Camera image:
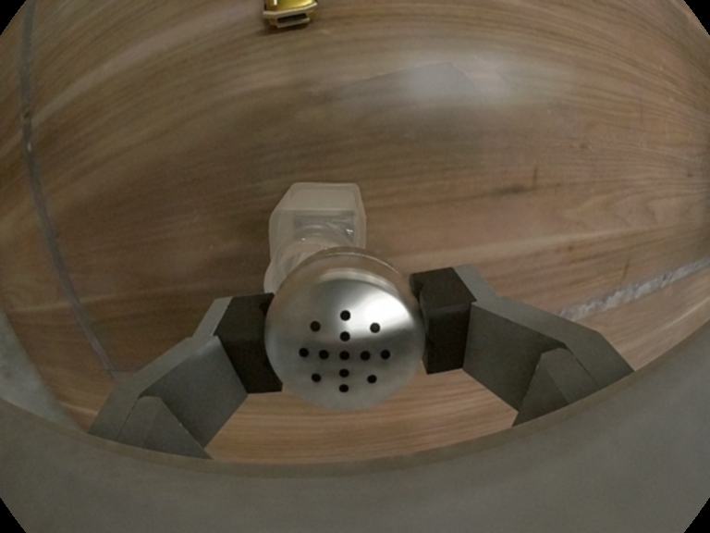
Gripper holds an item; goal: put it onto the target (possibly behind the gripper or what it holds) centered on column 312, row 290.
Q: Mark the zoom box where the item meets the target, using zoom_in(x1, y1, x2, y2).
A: zoom_in(220, 160, 530, 470)
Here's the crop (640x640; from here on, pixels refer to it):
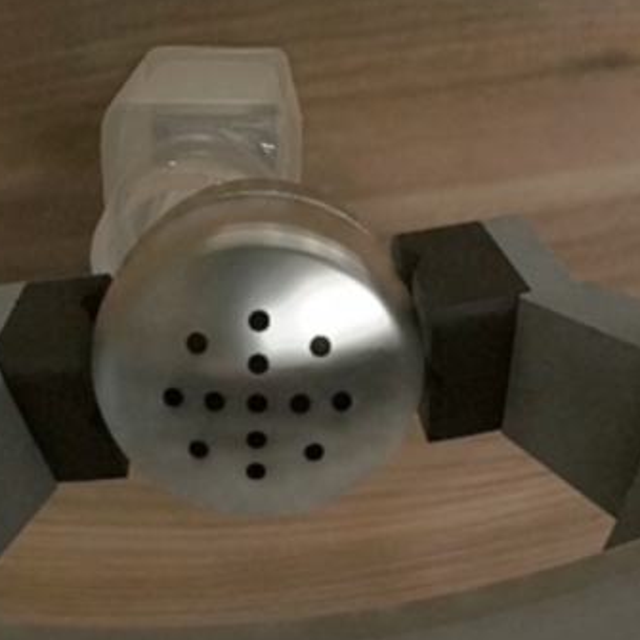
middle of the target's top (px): [191, 269]
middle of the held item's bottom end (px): [259, 317]
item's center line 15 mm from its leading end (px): [258, 368]
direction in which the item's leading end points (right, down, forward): [-0.02, -0.16, 0.99]
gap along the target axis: 18.1 mm
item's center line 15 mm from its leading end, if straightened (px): [264, 402]
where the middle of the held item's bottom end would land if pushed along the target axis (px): [255, 248]
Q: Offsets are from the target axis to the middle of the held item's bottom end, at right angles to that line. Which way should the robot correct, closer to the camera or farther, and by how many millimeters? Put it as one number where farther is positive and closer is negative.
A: +4.1 mm
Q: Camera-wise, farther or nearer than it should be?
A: Nearer
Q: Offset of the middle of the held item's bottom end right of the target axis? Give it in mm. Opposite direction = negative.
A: 9.2
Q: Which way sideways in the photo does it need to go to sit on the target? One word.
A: left
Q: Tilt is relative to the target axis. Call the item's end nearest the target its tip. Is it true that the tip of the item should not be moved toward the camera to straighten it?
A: No
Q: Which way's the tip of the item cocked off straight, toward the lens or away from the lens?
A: Away
